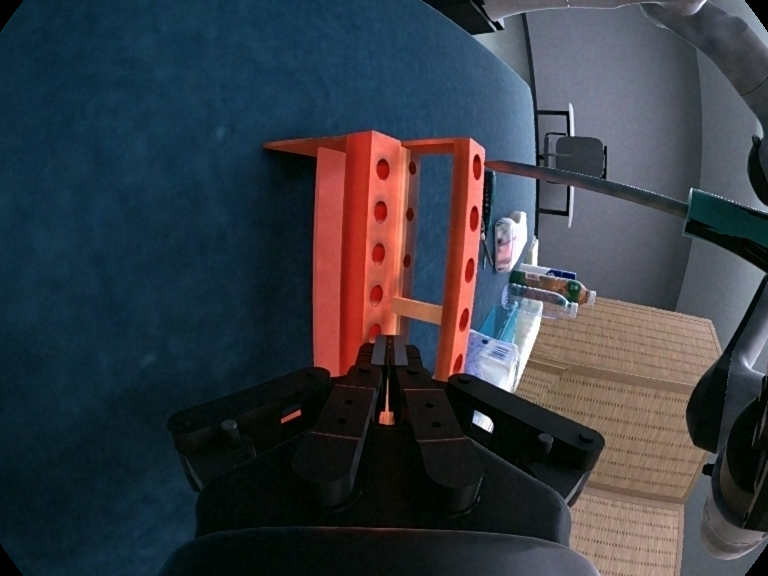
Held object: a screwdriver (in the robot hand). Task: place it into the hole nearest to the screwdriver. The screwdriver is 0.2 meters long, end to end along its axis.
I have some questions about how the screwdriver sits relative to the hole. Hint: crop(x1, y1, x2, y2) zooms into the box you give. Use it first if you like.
crop(450, 110, 550, 210)
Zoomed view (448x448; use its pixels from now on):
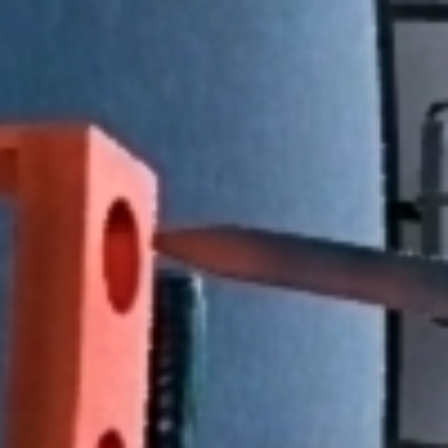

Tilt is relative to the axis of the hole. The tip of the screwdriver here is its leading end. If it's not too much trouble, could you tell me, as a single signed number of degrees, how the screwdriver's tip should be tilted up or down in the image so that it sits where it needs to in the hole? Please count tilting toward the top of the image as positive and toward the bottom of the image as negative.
-6°

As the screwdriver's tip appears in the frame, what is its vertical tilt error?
Tip tilted up

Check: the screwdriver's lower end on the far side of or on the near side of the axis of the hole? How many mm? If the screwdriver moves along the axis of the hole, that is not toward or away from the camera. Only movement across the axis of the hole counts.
2.8 mm to the far side

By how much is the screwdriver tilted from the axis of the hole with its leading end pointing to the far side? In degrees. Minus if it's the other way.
14

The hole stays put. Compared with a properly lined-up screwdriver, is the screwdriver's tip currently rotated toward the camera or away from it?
The tip is rotated 14° away from the camera.

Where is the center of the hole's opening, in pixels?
(122, 256)

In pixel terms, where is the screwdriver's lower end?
(154, 241)

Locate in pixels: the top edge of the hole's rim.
(121, 199)

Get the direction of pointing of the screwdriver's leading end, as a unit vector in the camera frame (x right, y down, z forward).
[-0.66, -0.34, 0.68]

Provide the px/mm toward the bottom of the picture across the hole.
9.2

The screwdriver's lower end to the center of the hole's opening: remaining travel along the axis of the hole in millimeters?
2.7 mm

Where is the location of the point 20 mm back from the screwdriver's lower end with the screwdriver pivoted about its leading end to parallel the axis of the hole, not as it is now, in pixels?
(336, 247)

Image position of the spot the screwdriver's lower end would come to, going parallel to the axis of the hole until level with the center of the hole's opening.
(131, 241)
